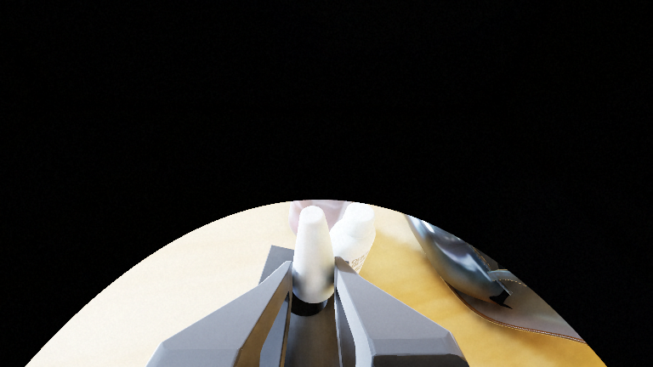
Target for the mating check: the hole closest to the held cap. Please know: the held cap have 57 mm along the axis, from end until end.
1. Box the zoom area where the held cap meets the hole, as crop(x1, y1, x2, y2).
crop(240, 150, 440, 350)
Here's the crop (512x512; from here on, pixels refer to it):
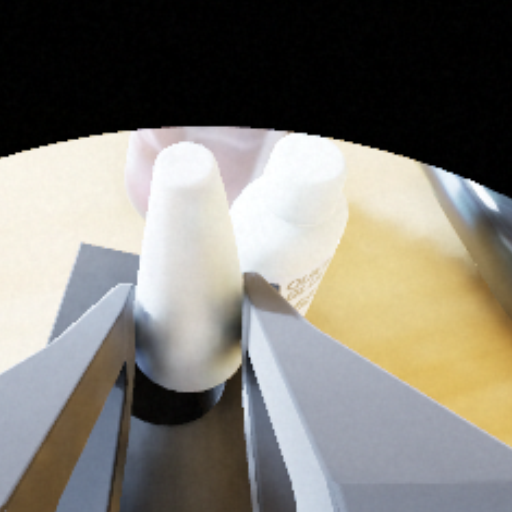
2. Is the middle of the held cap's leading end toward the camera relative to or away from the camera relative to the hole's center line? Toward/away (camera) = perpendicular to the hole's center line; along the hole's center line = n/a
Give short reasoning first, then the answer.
Bottom at (189, 338), hole at (165, 367)
Gap along the axis ≈ 3.6 mm
Pushed straight in, it lands at (186, 347)
Its miss has a component of 25.6 px away from the camera
Scale that way ≈ 4.61 px/mm
Offset = 25.6 / 4.61 = 5.6 mm
So: away
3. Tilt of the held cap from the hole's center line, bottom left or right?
right
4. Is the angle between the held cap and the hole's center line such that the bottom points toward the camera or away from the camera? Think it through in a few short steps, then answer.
Bottom at (189, 338)
50 mm back along its center line: (186, 189)
If it were straight, that would be at (242, 166)
The difference has a component of 34.0 px toward the camera
At about 4.7 px/mm, that's 34.0 / 4.7 = 7.2 mm
Its back end leans asin(7.2 / 50) = 8° that way, so its bottom points away from the camera
So: away
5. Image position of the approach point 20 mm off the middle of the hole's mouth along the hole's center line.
(181, 311)
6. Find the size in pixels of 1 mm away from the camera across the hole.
4.7
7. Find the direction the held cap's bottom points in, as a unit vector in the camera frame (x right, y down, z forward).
[-0.02, 0.70, 0.71]
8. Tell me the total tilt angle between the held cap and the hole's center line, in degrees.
12
